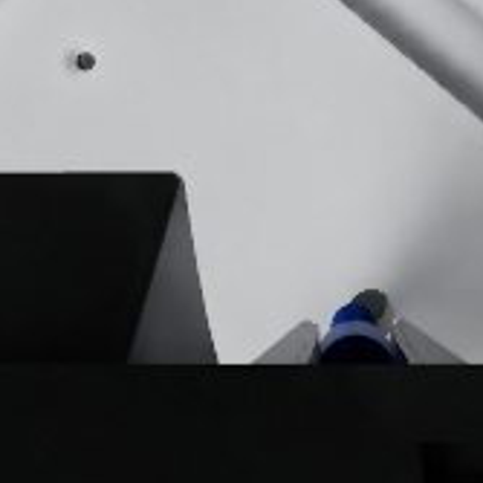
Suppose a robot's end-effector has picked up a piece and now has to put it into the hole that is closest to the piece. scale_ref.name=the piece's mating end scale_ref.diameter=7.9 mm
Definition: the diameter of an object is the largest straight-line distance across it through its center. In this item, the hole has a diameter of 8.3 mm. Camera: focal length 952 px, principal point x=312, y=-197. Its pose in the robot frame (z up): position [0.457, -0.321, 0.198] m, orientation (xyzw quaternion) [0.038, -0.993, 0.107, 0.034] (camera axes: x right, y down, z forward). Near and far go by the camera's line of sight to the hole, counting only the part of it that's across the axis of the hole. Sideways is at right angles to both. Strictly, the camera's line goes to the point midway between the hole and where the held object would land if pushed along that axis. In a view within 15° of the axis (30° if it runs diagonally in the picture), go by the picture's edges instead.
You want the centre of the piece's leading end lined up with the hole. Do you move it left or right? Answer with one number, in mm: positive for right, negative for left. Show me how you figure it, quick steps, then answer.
Leading end at x=353, y=327, hole at x=371, y=315
Gap along the axis ≈ 5.3 mm
Pushed straight in, it lands at x=350, y=317
Its miss has a component of 20.9 px left
Scale that way ≈ 5.72 px/mm
Offset = 20.9 / 5.72 = 3.7 mm
=> 3.7

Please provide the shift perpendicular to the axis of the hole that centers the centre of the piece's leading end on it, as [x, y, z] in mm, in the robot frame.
[-3.8, -0.6, 0.0]

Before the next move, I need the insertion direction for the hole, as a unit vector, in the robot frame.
[0.00, 0.00, -1.00]

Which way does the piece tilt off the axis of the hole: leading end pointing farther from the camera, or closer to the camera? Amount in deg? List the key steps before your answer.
If it were straight, the piece would be seen about 18° from end-on
It's seen about 14° from end-on
Its tail end leans 18 - 14 = 4° closer to the camera, so its leading end points farther from the camera
=> 4 degrees farther

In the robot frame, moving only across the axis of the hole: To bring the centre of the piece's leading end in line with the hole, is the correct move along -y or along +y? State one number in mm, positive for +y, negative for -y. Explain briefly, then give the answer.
Move right ≈ 3.7 mm, along [-0.89, -0.45, 0.00]
Move farther from the camera ≈ 1.2 mm, along [-0.45, 0.89, 0.00]
y: 3.7 × -0.45 + 1.2 × 0.89 = -0.6 mm
=> -0.6
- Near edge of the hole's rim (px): x=362, y=291
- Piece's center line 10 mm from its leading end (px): x=354, y=344
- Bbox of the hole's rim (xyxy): [347, 289, 394, 341]
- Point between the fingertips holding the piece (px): x=350, y=346
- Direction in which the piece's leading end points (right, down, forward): [0.03, 0.25, 0.97]
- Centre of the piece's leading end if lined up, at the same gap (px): x=375, y=324
